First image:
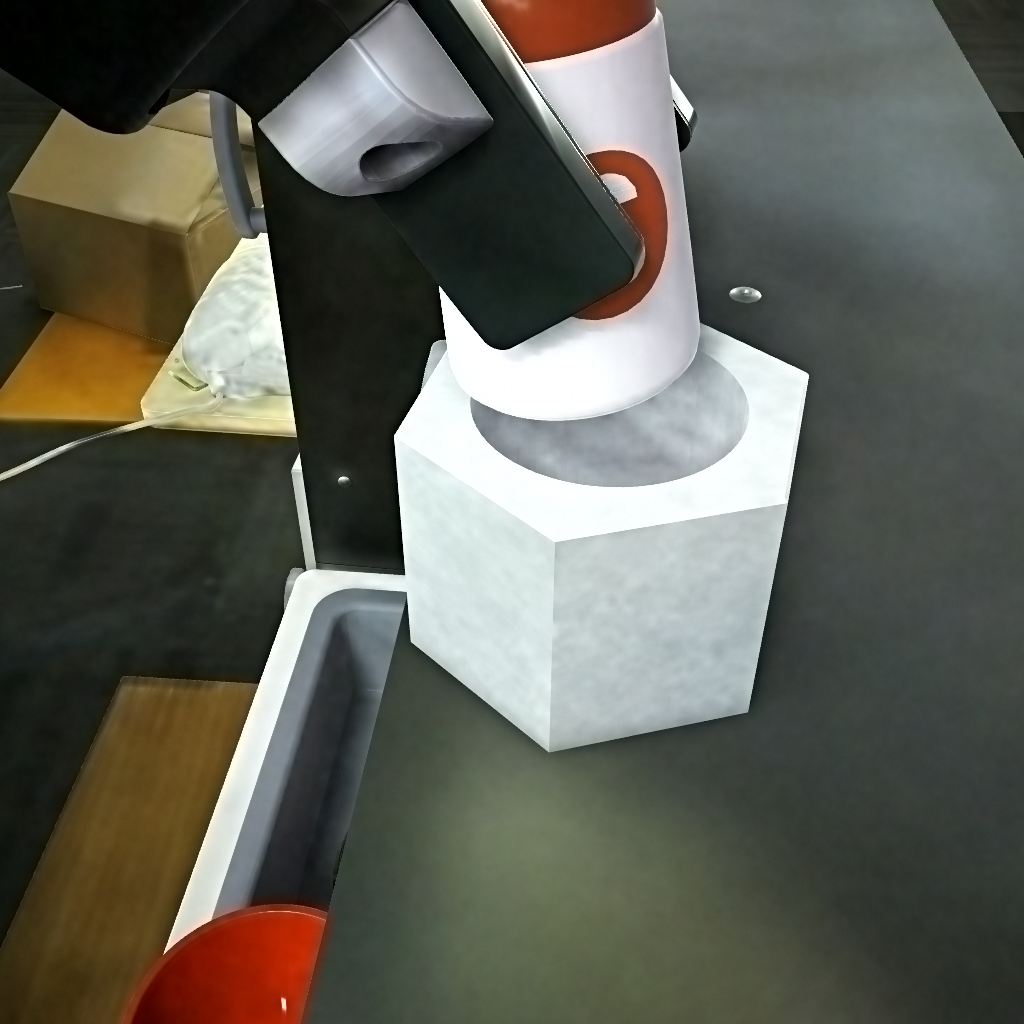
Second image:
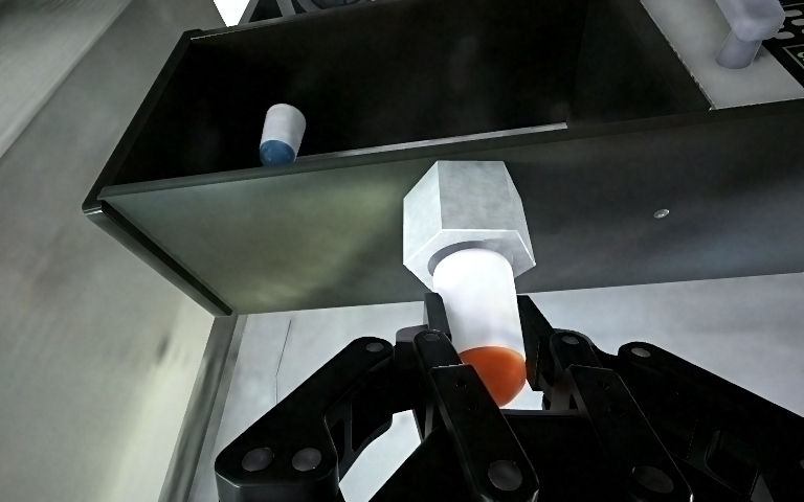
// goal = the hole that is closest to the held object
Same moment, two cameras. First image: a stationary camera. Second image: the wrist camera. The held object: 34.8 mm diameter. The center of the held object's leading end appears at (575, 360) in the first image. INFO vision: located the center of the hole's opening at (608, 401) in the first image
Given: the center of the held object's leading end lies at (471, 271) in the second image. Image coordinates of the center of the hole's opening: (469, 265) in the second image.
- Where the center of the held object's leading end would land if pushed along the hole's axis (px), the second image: (470, 259)
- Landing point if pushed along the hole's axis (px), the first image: (574, 398)
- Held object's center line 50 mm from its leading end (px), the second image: (487, 376)
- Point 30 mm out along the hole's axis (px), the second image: (476, 324)
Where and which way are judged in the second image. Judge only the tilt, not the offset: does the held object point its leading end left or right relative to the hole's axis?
Left
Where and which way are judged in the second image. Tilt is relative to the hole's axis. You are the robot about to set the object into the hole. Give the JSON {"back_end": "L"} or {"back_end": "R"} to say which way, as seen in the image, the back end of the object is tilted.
{"back_end": "R"}
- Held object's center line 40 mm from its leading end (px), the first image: (540, 72)
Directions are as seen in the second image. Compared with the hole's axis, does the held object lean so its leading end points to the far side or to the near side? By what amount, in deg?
Far side, 8°
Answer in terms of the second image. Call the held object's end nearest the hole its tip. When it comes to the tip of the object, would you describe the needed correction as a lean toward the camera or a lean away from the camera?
Toward
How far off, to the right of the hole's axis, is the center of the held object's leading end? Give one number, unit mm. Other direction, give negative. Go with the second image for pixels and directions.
0
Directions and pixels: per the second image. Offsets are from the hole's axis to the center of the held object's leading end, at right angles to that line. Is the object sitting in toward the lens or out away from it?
in
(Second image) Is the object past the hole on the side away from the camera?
No
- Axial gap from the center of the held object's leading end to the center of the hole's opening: 6 mm
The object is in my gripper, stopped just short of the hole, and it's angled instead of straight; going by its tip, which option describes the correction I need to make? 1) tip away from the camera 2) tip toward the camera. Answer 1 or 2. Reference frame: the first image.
1
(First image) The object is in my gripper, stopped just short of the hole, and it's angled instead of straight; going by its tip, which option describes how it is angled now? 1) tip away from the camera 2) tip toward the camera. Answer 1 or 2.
2
